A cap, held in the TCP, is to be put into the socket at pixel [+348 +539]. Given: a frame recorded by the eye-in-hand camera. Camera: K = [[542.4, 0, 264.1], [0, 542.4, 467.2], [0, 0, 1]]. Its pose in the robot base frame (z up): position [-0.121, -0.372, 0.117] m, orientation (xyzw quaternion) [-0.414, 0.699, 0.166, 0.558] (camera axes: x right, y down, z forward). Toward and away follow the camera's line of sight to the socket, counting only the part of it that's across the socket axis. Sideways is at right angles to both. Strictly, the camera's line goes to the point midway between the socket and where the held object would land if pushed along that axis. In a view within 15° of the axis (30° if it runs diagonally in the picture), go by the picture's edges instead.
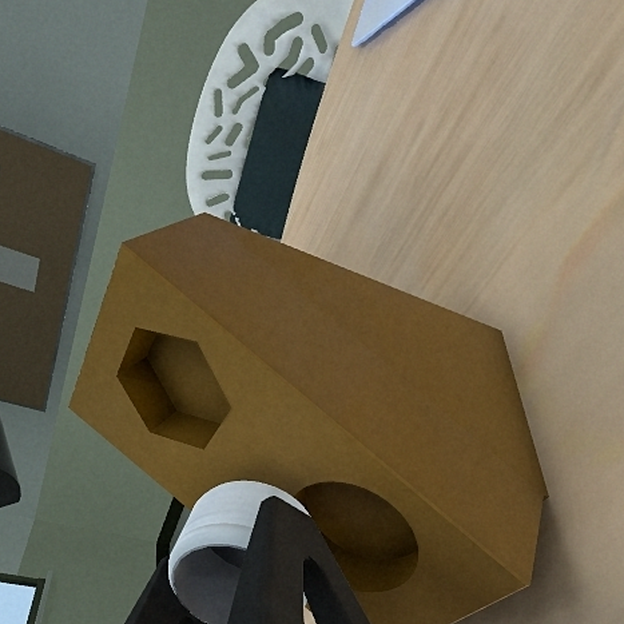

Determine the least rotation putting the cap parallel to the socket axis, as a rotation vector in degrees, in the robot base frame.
[-4, 13, -6]
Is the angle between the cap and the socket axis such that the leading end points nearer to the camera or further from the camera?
Further
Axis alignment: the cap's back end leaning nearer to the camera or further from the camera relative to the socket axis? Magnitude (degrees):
Nearer, 6.6 degrees
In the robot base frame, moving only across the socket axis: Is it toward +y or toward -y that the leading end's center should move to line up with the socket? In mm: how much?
-y, 8.7 mm
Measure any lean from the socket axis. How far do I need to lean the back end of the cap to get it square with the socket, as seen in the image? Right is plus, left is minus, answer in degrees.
-13.5°
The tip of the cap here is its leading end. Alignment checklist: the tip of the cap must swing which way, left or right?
right
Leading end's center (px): (255, 528)
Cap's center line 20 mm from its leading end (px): (235, 587)
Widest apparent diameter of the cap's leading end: 125 px
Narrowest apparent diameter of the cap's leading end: 91 px
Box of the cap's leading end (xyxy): [195, 477, 317, 573]
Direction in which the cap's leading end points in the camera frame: [0.21, -0.57, 0.80]
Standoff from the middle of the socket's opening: 8.0 mm
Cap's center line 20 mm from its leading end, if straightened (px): (214, 582)
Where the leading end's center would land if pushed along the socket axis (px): (269, 509)
